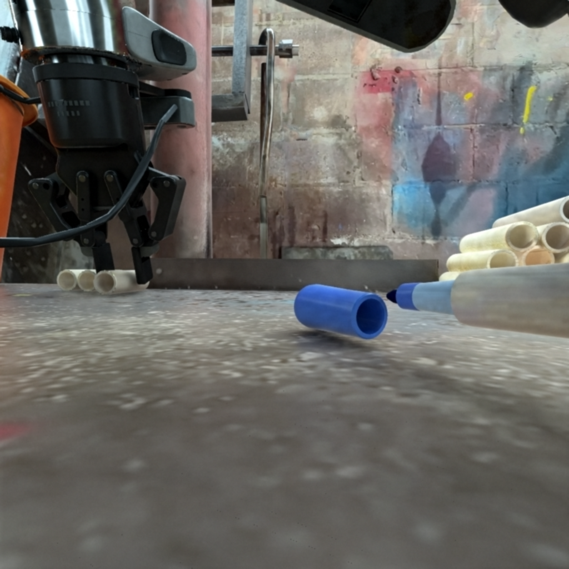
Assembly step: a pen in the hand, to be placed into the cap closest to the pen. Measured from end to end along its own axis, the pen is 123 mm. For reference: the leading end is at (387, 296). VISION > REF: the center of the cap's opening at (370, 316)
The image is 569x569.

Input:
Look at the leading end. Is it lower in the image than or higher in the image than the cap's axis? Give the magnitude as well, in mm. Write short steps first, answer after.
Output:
Leading end at (387, 296), cap at (370, 316)
Gap along the axis ≈ 3.5 mm
Pushed straight in, it lands at (380, 295)
Its miss has a component of 22.3 px up in the image
Scale that way ≈ 3.14 px/mm
Offset = 22.3 / 3.14 = 7.1 mm
=> higher, 7.1 mm
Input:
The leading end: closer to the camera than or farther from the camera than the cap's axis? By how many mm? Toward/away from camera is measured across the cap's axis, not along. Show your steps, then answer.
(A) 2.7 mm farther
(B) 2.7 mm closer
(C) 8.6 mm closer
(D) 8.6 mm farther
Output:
Leading end at (387, 296), cap at (370, 316)
Gap along the axis ≈ 3.5 mm
Pushed straight in, it lands at (380, 295)
Its miss has a component of 6.6 px farther from the camera
Scale that way ≈ 2.44 px/mm
Offset = 6.6 / 2.44 = 2.7 mm
=> A
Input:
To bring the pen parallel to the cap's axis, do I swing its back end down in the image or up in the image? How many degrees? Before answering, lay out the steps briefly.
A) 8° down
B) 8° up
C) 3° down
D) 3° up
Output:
Leading end at (387, 296)
30 mm back along its center line: (478, 298)
If it were straight, that would be at (477, 304)
The difference has a component of 6.8 px up in the image
At about 4.21 px/mm, that's 6.8 / 4.21 = 1.6 mm
Its back end leans asin(1.6 / 30) = 3° that way, so its leading end points down in the image
=> C
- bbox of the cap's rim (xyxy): [356, 298, 384, 334]
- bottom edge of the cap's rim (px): (368, 334)
